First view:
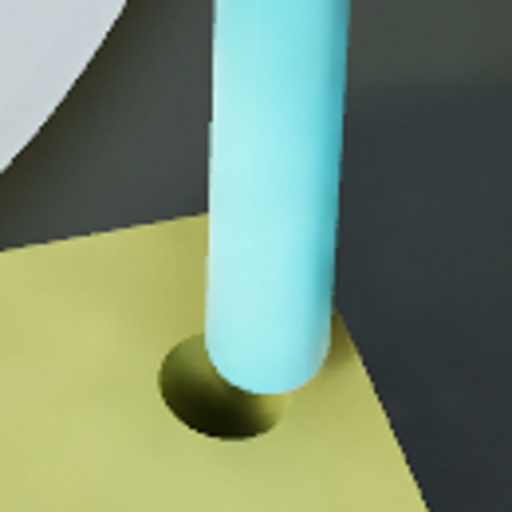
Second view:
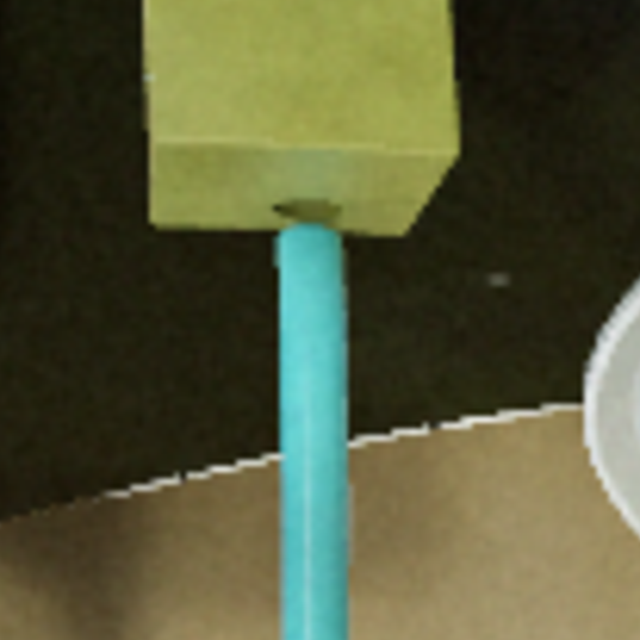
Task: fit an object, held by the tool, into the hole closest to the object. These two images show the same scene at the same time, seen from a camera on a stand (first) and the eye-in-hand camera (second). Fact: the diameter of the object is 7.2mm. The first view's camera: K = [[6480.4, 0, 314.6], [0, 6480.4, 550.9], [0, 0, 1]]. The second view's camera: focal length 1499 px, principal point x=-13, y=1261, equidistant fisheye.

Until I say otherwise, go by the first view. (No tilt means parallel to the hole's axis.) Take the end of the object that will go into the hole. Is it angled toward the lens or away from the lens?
Away from the lens
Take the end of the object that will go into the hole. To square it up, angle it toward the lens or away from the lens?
Toward the lens
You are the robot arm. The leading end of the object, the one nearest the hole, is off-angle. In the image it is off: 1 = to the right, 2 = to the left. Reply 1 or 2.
1
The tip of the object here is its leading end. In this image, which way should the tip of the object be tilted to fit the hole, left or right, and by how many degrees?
Left, 7 degrees
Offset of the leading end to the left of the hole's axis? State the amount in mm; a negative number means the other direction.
-1.8
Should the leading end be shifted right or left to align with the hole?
left
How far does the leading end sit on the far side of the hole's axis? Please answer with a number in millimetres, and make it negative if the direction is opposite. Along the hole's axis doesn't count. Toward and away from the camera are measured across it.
1.6
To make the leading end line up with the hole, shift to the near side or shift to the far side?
near side
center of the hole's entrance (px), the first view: x=225, y=385
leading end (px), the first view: x=267, y=349
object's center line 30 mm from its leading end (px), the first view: x=280, y=45
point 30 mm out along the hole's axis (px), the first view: x=312, y=58
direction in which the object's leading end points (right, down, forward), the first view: [-0.03, 0.52, 0.85]
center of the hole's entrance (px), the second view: x=307, y=209
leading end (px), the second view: x=309, y=233
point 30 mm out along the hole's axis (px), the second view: x=314, y=459
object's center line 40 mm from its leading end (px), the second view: x=316, y=559
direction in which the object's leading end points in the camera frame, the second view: [0.01, -0.97, -0.25]
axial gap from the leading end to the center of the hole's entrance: 2.2 mm
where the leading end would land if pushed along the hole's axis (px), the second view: x=309, y=215
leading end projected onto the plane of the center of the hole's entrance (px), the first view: x=261, y=372
